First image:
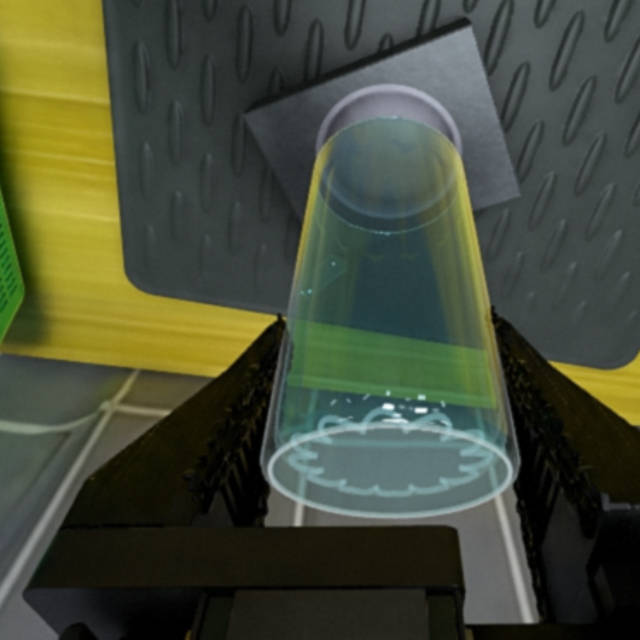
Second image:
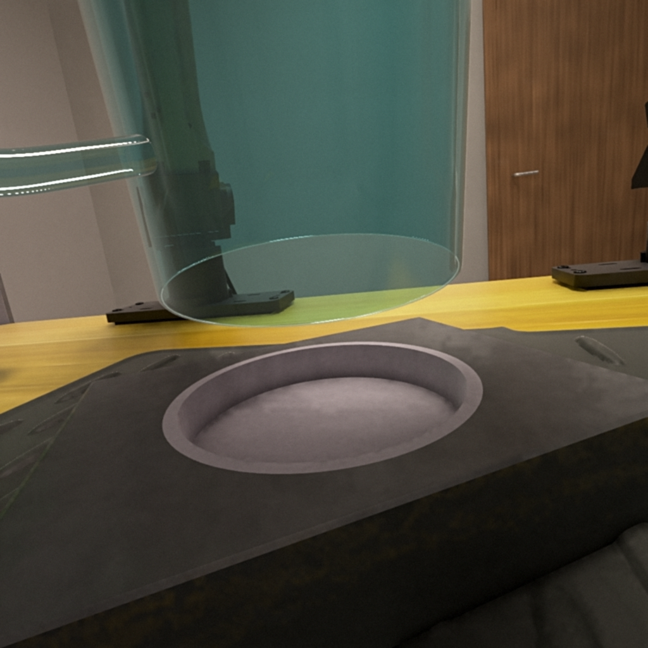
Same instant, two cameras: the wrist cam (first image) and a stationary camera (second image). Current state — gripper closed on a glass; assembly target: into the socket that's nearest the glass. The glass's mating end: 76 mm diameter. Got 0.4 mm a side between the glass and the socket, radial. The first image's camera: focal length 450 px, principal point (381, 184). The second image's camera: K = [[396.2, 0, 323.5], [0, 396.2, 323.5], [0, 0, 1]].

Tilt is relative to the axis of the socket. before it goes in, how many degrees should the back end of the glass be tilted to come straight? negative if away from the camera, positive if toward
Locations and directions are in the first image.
+12°
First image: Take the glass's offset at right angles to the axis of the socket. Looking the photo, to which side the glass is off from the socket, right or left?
Right
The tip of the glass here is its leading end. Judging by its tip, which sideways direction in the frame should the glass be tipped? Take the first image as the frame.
Right
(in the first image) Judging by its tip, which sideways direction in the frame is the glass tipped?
Left
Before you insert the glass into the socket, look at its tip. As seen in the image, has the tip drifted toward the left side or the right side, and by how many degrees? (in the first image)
The left side, 2 degrees
